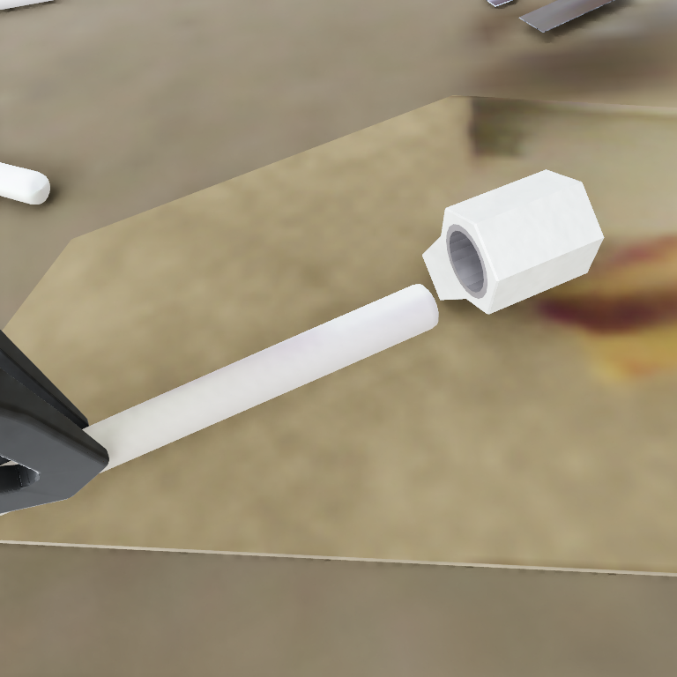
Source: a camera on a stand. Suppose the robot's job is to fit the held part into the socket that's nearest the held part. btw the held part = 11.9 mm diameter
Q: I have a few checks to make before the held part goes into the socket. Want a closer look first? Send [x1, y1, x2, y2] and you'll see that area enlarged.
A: [220, 90, 560, 430]
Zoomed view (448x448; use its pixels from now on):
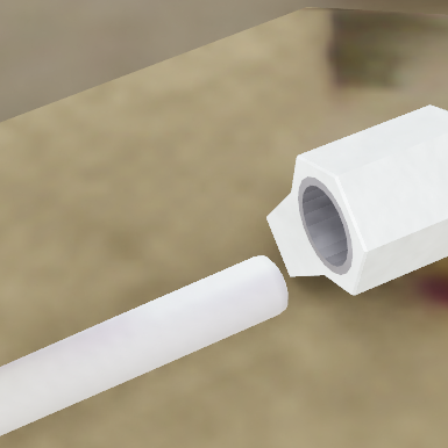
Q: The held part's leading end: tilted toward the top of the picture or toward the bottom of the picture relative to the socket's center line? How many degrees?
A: up, 1°
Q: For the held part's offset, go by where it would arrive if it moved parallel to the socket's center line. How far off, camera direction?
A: 4.4 mm too close to the camera.
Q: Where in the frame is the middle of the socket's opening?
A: (324, 226)
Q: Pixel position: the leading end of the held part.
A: (276, 281)
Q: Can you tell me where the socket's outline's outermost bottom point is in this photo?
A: (340, 266)
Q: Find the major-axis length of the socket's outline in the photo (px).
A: 86 px
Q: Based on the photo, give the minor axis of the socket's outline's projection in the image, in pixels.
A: 35 px
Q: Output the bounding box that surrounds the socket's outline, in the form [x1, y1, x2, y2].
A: [302, 185, 347, 266]
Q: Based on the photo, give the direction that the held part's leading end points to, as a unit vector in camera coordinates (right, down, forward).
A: [0.90, -0.39, 0.18]
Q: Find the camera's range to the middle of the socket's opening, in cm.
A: 18.0 cm
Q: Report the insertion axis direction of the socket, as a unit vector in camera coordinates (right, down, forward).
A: [0.91, -0.37, 0.19]
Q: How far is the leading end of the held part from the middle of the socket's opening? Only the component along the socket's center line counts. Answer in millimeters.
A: 14.7 mm
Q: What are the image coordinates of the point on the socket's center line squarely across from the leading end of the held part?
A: (257, 253)
